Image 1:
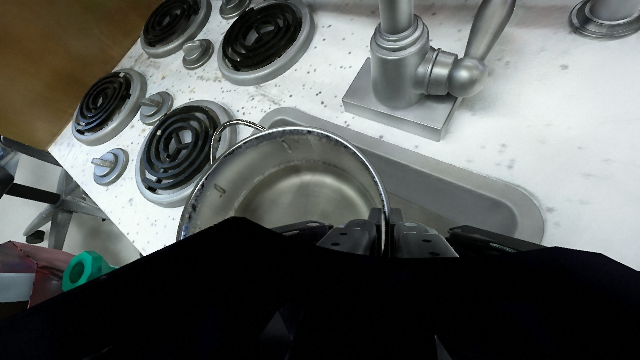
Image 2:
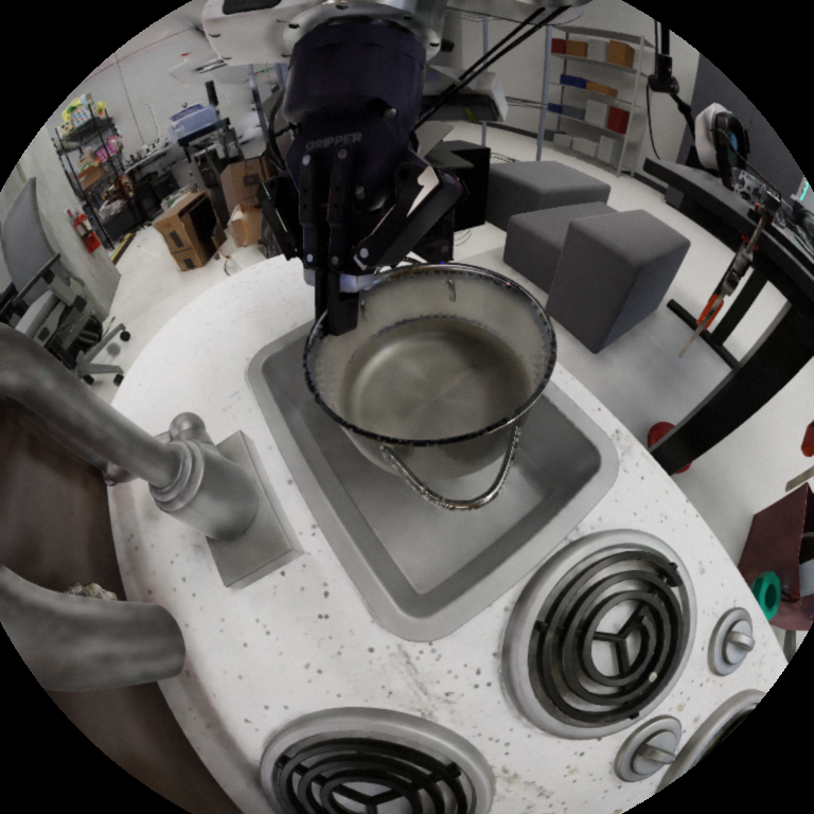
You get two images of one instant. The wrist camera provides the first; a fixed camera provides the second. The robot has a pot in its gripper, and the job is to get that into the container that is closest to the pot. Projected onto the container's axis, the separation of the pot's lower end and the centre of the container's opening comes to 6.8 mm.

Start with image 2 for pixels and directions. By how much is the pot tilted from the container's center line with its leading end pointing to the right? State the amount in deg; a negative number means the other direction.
+5

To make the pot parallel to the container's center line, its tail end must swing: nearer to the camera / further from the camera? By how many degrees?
nearer, 1°

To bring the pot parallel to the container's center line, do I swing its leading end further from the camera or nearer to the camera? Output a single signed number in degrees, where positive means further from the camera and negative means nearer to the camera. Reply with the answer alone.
+1
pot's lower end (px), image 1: x=305, y=239
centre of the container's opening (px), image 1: x=324, y=232
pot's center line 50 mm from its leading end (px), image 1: x=282, y=225
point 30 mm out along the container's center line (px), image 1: x=311, y=225
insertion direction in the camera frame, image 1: [0.32, 0.36, 0.88]
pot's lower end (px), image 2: x=434, y=398
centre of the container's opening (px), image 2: x=413, y=404
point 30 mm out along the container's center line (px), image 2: x=410, y=377
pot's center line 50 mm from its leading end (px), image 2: x=427, y=344
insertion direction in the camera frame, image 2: [0.06, 0.53, 0.85]
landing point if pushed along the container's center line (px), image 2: x=434, y=404
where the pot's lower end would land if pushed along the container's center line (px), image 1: x=309, y=240

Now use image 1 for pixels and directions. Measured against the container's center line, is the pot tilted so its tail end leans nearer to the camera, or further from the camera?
nearer

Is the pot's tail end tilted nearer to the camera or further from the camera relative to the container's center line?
nearer
